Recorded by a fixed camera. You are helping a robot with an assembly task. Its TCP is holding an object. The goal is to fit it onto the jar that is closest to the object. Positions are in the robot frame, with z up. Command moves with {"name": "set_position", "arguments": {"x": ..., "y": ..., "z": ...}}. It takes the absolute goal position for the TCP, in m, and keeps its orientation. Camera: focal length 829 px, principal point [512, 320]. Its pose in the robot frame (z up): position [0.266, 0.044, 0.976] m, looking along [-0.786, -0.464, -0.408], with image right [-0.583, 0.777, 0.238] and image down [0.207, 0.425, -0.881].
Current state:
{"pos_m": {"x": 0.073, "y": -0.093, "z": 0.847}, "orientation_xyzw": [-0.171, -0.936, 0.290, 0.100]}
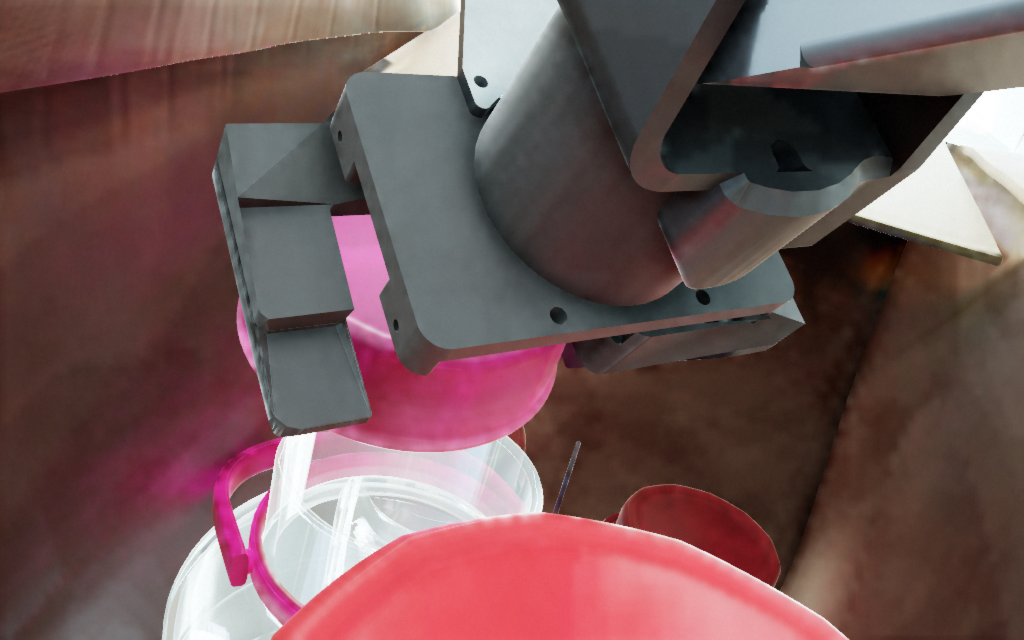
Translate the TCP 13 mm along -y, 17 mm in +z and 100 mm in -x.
{"name": "set_position", "arguments": {"x": -0.027, "y": -0.106, "z": 0.864}}

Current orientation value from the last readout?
[-0.171, -0.936, 0.290, 0.100]
